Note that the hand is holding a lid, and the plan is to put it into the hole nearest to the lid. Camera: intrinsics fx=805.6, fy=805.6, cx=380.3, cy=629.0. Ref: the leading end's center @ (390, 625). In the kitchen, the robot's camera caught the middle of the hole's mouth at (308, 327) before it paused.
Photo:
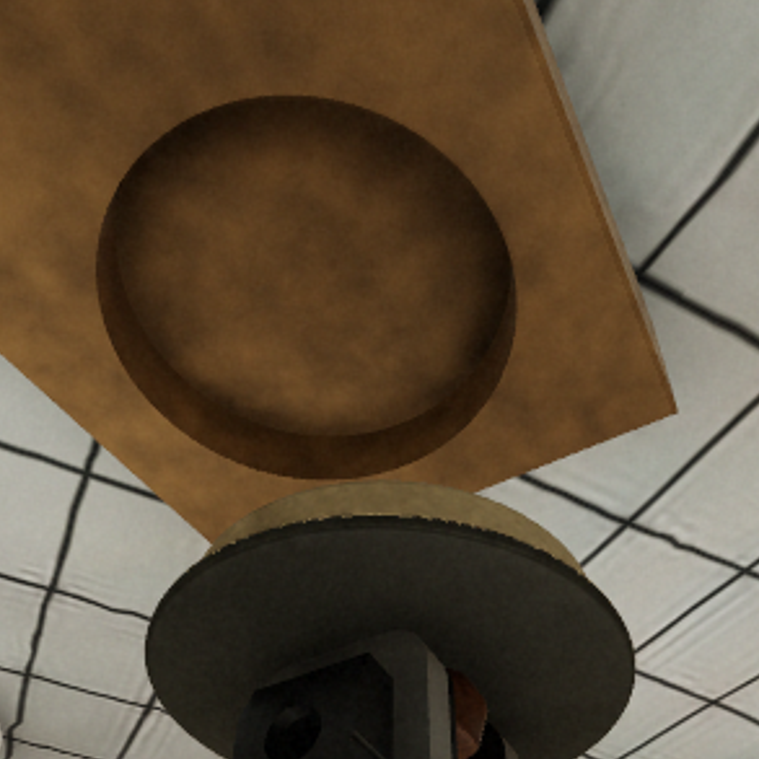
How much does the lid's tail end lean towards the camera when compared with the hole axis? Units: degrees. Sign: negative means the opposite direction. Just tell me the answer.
1
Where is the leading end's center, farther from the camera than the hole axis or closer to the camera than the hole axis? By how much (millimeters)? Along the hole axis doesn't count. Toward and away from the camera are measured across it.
farther, 14.9 mm
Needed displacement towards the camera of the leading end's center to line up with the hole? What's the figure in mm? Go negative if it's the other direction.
14.9
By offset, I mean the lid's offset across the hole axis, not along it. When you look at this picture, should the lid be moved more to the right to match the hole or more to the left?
left
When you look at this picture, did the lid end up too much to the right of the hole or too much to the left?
right
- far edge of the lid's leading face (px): (373, 726)
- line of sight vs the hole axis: 34°
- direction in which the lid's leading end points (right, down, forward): [0.05, -0.79, 0.61]
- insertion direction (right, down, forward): [0.03, -0.80, 0.59]
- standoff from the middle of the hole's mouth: 43.1 mm
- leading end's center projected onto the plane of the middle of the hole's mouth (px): (397, 416)
